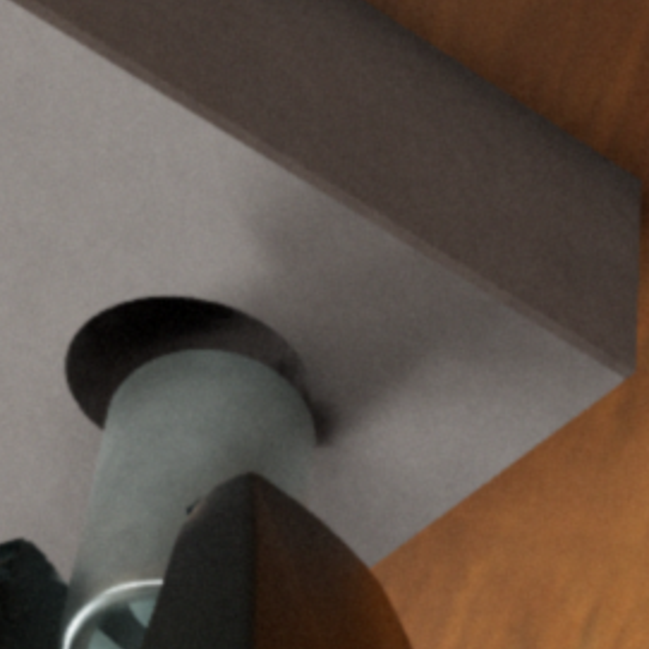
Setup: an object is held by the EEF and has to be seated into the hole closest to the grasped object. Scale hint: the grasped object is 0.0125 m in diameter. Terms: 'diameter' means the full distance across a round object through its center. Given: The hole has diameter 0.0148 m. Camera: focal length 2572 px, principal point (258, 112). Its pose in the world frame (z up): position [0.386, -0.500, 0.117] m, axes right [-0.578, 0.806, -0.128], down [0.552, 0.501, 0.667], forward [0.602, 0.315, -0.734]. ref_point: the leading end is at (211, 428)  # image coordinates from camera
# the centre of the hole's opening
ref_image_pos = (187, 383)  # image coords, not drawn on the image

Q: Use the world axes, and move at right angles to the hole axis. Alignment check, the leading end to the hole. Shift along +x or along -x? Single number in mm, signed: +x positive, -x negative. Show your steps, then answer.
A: Move right ≈ -1.9 mm, along [-0.46, 0.89, 0.00]
Move to the far side ≈ -1.6 mm, along [0.89, 0.46, 0.00]
x: -1.9 × -0.46 + -1.6 × 0.89 = -0.6 mm
Final answer: -0.6
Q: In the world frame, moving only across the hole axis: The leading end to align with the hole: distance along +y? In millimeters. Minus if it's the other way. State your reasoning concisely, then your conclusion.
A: Move right ≈ -1.9 mm, along [-0.46, 0.89, 0.00]
Move to the far side ≈ -1.6 mm, along [0.89, 0.46, 0.00]
y: -1.9 × 0.89 + -1.6 × 0.46 = -2.4 mm
Final answer: -2.4
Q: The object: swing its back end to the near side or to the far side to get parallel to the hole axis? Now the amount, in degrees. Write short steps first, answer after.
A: Leading end at (211, 428)
10 mm back along its center line: (192, 539)
If it were straight, that would be at (186, 562)
The difference has a component of 21.5 px to the near side
At about 10.98 px/mm, that's 21.5 / 10.98 = 2.0 mm
Its back end leans asin(2.0 / 10) = 12° that way, so its leading end points to the far side
Final answer: 12 degrees to the far side
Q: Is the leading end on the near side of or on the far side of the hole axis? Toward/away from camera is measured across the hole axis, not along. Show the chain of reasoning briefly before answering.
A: Leading end at (211, 428), hole at (187, 383)
Gap along the axis ≈ 1.8 mm
Pushed straight in, it lands at (215, 406)
Its miss has a component of 17.3 px to the far side
Scale that way ≈ 11.05 px/mm
Offset = 17.3 / 11.05 = 1.6 mm
Final answer: far side
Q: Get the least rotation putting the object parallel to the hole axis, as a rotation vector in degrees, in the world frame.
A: [-5, 10, 0]
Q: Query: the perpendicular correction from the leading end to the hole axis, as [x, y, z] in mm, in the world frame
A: [-0.5, -2.4, 0.0]
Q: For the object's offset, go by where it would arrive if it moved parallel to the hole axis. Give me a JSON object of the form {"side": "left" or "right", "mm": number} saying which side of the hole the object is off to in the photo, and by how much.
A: {"side": "right", "mm": 1.9}
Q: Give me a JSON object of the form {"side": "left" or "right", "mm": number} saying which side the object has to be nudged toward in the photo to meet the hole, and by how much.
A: {"side": "left", "mm": 1.9}
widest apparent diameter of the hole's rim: 249 px
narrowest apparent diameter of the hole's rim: 164 px
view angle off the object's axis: 39 degrees
